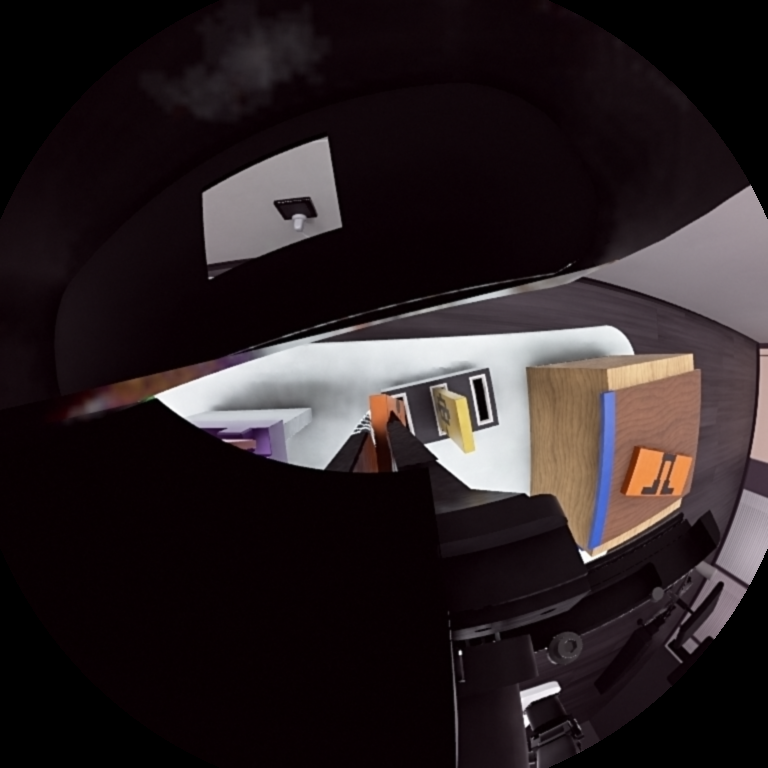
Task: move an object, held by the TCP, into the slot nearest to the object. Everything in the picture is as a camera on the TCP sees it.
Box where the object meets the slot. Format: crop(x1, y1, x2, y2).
crop(340, 360, 520, 540)
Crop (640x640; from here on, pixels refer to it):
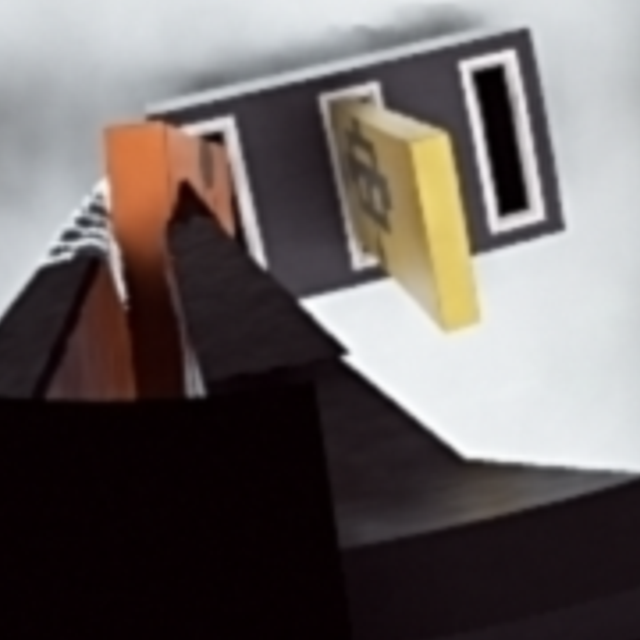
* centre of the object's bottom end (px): (216, 233)
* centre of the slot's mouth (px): (222, 210)
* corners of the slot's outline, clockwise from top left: (181, 135), (227, 124), (261, 284), (217, 294)
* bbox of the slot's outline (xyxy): [181, 124, 261, 294]
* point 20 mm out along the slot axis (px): (228, 228)
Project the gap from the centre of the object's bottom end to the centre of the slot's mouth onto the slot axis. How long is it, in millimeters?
Can't tell exactly from nearly end-on: probably 14 to 39 mm. A look from the side would settle it.
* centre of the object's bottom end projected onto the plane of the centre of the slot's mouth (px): (208, 207)
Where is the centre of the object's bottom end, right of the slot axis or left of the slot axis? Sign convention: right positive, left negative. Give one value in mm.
-3.1
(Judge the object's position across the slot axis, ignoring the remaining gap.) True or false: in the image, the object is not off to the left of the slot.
False
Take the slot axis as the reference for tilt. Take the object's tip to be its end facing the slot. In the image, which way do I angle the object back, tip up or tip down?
Tip up
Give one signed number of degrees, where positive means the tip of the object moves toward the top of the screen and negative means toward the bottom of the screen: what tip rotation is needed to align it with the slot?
9
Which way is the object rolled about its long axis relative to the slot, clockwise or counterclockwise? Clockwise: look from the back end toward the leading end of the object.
clockwise
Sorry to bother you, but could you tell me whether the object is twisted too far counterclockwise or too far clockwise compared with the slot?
Clockwise
